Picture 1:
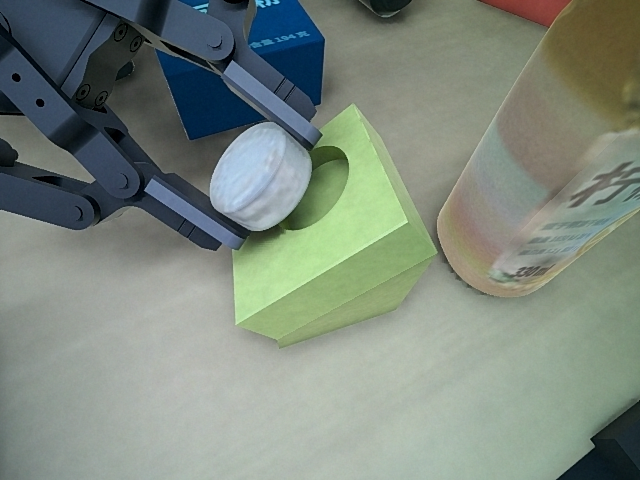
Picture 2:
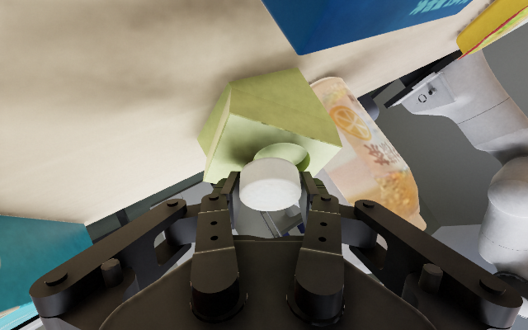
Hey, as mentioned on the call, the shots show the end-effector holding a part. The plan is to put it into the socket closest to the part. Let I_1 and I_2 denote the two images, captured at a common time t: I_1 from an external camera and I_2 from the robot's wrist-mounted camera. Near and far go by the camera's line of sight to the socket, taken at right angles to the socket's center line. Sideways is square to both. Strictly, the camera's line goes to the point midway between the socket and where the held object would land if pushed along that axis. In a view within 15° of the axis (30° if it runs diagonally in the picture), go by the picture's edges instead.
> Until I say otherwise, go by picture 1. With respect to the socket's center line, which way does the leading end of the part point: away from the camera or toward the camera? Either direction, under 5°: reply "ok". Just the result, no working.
ok
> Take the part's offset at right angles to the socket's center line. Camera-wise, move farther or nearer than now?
Nearer
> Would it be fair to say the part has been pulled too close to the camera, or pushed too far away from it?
pushed
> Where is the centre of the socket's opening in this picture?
(308, 186)
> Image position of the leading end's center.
(274, 187)
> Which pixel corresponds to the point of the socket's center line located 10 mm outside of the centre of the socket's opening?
(292, 173)
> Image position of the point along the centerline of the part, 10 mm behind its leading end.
(256, 174)
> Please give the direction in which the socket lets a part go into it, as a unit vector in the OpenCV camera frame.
[0.60, 0.42, 0.68]
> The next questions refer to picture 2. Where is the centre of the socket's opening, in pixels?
(281, 162)
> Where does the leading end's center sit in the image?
(269, 175)
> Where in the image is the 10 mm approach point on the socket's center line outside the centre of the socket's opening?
(282, 174)
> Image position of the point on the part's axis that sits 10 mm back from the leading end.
(269, 188)
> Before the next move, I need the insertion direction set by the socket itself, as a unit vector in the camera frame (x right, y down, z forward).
[-0.03, -0.78, 0.63]
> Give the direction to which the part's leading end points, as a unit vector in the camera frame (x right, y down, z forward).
[-0.03, -0.78, 0.62]
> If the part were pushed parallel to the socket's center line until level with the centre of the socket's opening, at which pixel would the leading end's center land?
(268, 162)
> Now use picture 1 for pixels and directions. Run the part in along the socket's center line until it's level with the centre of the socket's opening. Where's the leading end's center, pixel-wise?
(293, 202)
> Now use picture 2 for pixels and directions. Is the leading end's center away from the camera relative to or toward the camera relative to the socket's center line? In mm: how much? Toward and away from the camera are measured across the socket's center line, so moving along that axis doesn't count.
2.0 mm toward
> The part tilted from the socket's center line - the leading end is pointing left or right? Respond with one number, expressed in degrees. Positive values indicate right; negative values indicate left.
0
